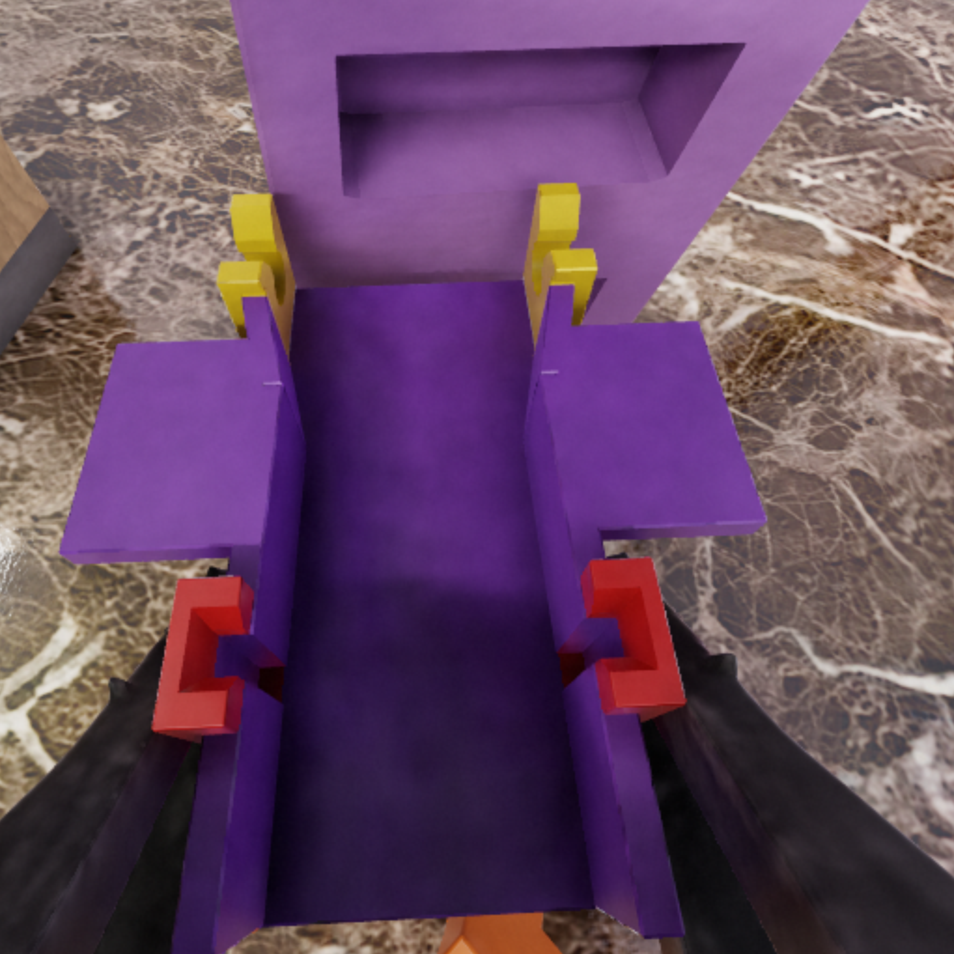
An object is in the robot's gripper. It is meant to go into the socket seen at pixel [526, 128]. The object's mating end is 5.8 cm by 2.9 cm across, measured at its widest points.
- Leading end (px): (408, 244)
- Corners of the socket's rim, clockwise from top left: (334, 55), (747, 42), (664, 181), (343, 200)
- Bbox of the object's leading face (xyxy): [232, 181, 576, 297]
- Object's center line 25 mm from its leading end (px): (411, 360)
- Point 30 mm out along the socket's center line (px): (567, 282)
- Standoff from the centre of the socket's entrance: 7.9 mm
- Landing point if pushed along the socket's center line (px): (403, 209)
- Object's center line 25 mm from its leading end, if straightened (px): (424, 368)
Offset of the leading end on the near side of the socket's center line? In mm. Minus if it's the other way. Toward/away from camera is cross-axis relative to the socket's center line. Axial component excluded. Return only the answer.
-15.6
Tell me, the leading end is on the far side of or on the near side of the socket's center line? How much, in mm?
Far side, 15.6 mm
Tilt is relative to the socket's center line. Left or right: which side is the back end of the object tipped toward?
Left
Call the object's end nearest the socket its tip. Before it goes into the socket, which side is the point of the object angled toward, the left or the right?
It's angled toward the right.
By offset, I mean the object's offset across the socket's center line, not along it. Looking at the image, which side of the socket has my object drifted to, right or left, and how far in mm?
Left, 24.3 mm
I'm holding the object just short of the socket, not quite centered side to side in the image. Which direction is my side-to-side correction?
Rightward.
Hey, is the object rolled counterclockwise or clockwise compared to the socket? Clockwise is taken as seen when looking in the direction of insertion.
Counterclockwise
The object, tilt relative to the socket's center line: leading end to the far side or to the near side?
Far side
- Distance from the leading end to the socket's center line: 28.9 mm
